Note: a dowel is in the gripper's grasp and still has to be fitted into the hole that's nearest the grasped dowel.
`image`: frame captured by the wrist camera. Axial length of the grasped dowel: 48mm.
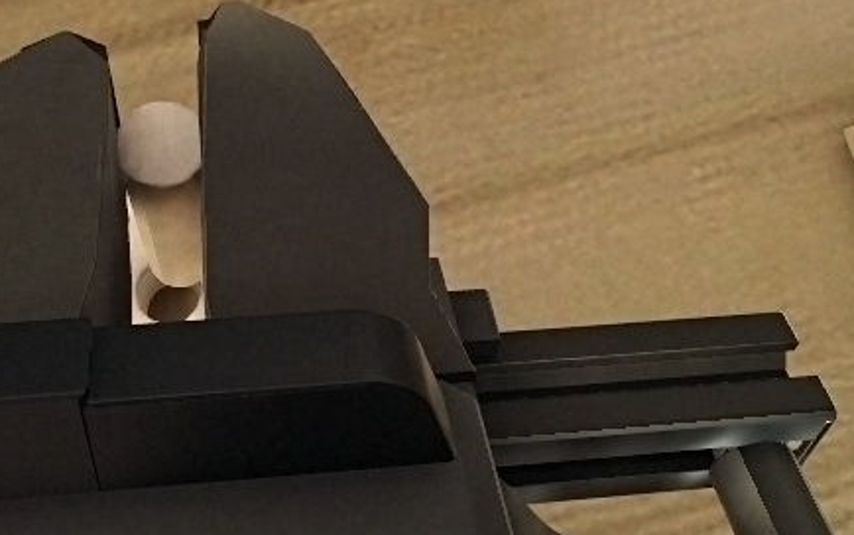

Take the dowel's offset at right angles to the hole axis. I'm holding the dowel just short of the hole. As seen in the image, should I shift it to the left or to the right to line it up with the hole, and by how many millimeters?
To the left, 1.9 mm

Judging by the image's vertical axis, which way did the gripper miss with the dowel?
Up

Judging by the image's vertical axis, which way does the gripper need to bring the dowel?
Down

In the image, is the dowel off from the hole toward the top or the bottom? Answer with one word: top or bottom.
top
